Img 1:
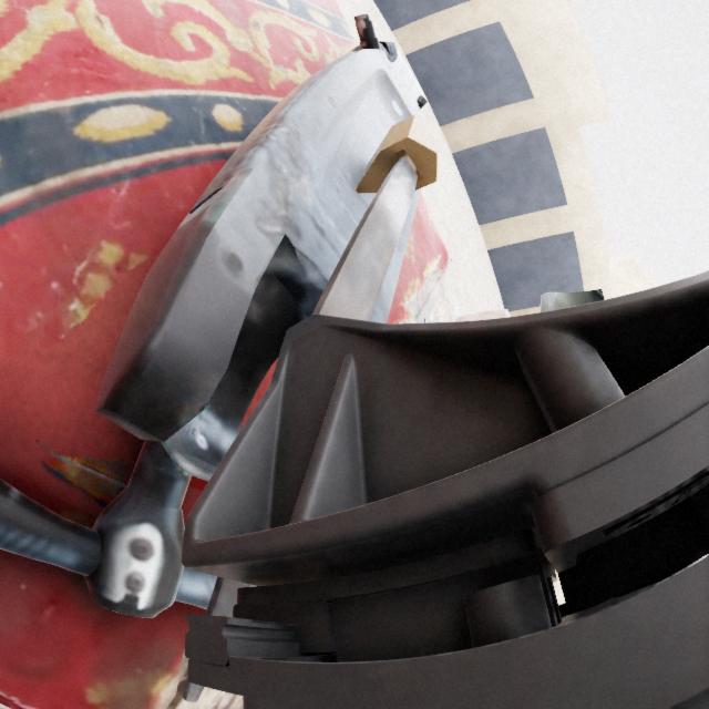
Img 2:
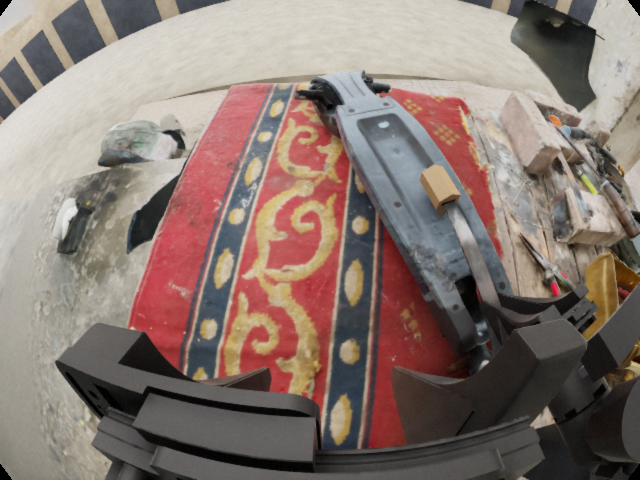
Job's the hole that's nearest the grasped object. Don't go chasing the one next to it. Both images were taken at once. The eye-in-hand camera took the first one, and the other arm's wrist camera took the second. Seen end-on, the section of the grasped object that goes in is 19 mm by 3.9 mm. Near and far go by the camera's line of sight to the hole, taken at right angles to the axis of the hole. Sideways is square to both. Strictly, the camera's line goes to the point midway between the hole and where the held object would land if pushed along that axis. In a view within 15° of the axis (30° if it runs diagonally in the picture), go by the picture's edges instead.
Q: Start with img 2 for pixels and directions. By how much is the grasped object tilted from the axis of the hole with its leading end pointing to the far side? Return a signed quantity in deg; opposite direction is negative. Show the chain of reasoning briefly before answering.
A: If it were straight, the grasped object would be seen about 68° from end-on
It's seen about 73° from end-on
Its rear end leans 73 - 68 = 5° to the far side, so its leading end points to the near side
Answer: -5
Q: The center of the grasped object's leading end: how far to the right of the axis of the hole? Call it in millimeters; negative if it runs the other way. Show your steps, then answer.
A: Leading end at (449, 202), hole at (448, 202)
Gap along the axis ≈ 0.9 mm
Pushed straight in, it lands at (448, 202)
Its miss has a component of 0.4 px right
Scale that way ≈ 0.79 px/mm
Offset = 0.4 / 0.79 = 0.5 mm
Answer: +0.5
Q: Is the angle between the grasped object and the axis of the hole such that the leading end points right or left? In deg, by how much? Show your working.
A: Leading end at (449, 202)
50 mm back along its center line: (466, 239)
If it were straight, that would be at (468, 237)
The difference has a component of 2.7 px left
At about 0.83 px/mm, that's 2.7 / 0.83 = 3.3 mm
Its rear end leans asin(3.3 / 50) = 4° that way, so its leading end points right
Answer: 4° right
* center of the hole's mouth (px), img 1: (408, 166)
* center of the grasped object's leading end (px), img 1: (409, 166)
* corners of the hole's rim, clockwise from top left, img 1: (393, 153), (403, 148), (423, 178), (413, 183)
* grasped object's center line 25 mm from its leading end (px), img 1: (399, 187)
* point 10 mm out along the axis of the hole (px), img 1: (407, 173)
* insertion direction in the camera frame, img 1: [0.22, -0.80, 0.55]
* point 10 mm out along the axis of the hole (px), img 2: (452, 209)
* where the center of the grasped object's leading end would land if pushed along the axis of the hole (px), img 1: (409, 166)
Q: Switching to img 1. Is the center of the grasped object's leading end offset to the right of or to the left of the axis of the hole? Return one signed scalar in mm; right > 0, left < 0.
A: +0.5
